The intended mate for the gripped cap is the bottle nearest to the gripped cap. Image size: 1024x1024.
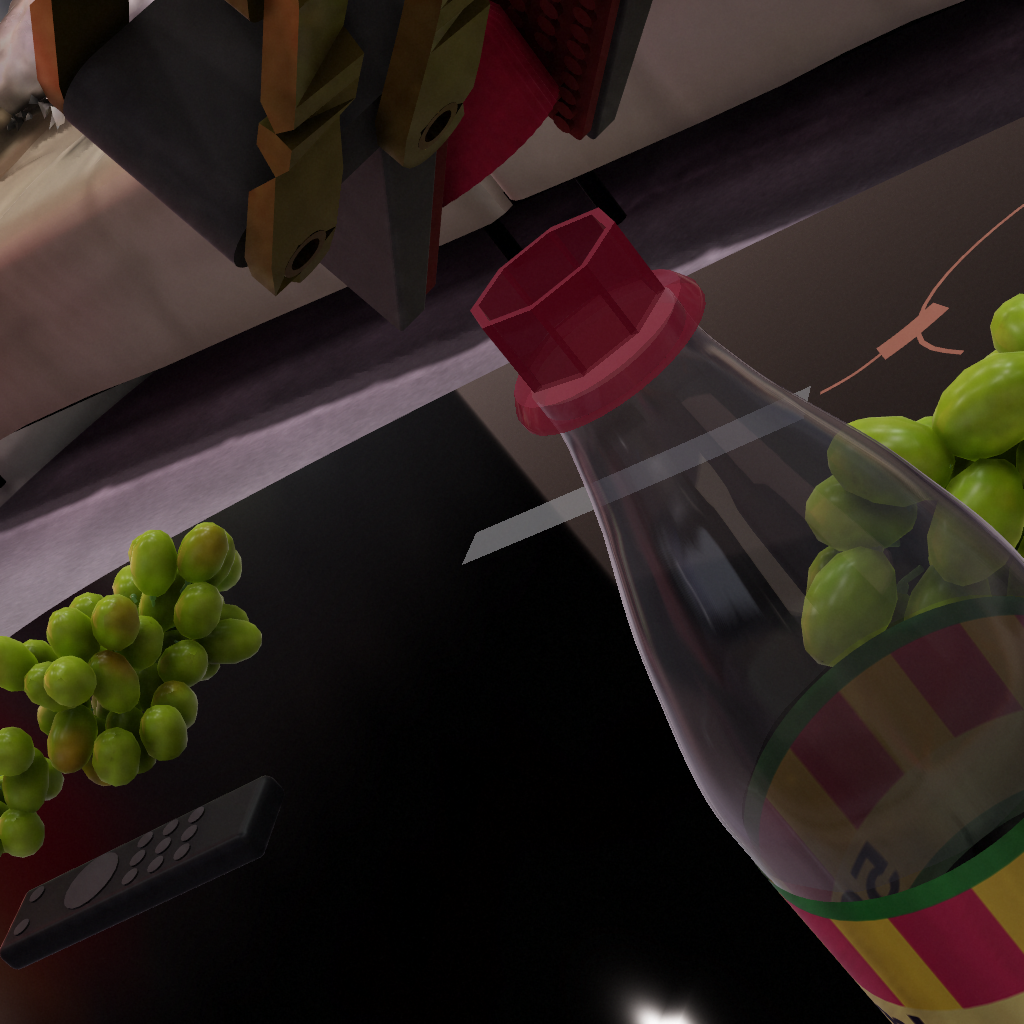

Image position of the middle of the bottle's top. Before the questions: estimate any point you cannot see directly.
x=541, y=267
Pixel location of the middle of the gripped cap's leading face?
x=466, y=154
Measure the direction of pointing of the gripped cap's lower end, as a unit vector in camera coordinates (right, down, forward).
[0.59, 0.71, 0.39]
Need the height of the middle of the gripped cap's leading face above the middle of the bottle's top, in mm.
20 mm
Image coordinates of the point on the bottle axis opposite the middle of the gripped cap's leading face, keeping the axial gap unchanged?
x=454, y=156
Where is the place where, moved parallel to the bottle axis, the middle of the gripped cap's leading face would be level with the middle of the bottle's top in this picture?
x=553, y=266
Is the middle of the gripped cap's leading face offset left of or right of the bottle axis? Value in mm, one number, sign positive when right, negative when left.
1
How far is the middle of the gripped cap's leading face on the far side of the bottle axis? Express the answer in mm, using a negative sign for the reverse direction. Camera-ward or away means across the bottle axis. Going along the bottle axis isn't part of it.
-3
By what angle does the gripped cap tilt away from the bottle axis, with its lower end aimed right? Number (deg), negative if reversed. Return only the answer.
-0.6
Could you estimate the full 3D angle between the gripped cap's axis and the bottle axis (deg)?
0.6°
